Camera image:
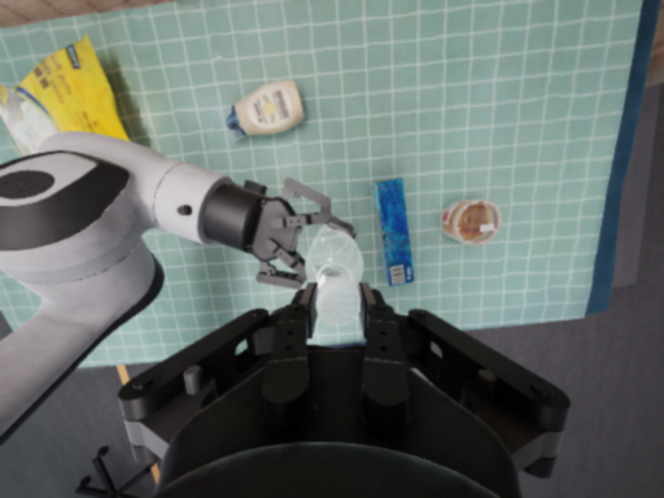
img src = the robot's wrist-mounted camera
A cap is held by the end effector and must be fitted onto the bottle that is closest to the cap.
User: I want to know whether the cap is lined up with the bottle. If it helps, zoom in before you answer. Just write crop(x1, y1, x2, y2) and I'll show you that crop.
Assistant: crop(260, 220, 390, 350)
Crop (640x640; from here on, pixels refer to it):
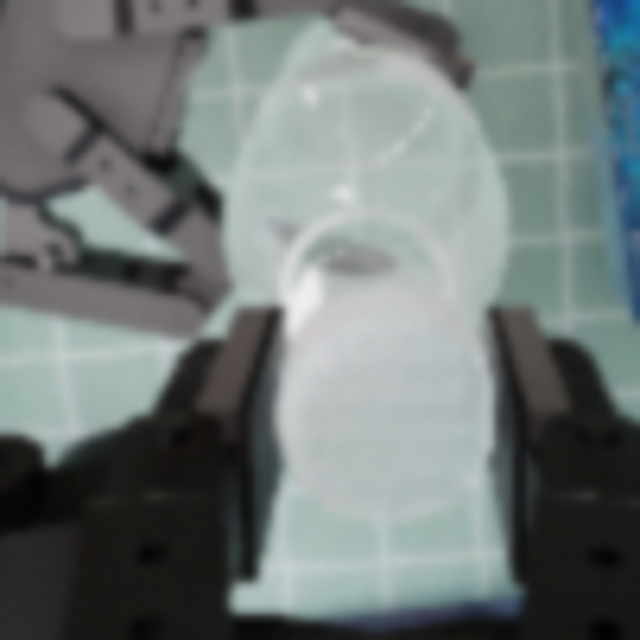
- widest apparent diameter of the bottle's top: 162 px
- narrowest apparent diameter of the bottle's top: 152 px
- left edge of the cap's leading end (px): (281, 381)
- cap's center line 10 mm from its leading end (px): (384, 412)
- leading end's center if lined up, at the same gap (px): (367, 367)
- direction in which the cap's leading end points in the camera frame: [0.03, -0.22, 0.98]
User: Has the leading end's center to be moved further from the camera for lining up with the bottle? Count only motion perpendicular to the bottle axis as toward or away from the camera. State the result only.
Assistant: no
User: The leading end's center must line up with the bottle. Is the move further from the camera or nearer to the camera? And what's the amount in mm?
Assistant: 2.1 mm nearer
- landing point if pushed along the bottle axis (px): (383, 334)
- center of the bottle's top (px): (367, 322)
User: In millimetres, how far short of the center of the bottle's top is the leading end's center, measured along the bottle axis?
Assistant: Unclear at this size: about 2 to 21 mm. A closer look would settle it.
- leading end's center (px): (384, 380)
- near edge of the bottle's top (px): (365, 244)
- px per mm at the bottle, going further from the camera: 5.9
